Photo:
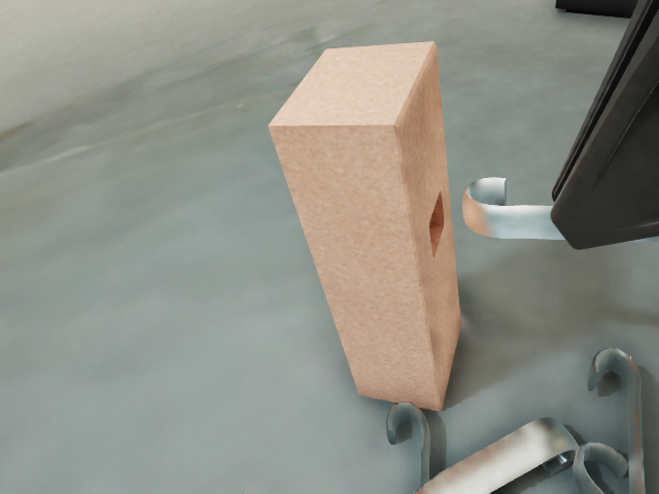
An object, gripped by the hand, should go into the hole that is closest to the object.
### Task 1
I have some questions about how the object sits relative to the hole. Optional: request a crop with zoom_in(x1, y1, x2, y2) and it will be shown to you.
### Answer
zoom_in(350, 120, 550, 320)
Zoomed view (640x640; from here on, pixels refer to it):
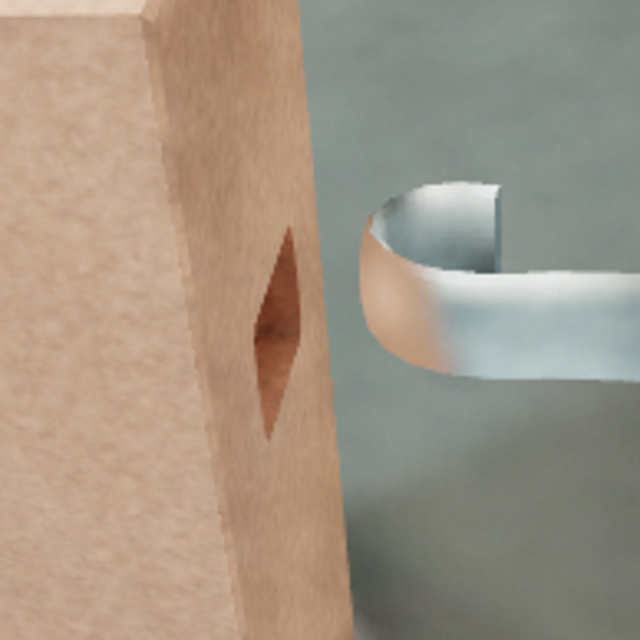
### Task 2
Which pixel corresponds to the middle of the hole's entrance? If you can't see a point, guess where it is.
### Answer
[279, 333]
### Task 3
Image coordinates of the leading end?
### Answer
[363, 273]
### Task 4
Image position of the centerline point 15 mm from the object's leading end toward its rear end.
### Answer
[563, 280]
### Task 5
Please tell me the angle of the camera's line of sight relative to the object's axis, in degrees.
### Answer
81 deg
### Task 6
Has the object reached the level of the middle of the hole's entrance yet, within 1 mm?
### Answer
No
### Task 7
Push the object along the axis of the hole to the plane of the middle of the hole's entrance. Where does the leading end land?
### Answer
[285, 269]
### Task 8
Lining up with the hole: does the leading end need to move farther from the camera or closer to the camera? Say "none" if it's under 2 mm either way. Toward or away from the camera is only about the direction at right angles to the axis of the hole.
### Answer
none
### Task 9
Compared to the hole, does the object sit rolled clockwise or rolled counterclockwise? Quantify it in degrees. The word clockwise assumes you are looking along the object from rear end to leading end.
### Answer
Counterclockwise, 1 deg
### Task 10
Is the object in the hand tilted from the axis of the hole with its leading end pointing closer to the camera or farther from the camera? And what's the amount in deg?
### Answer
Closer, 1 deg
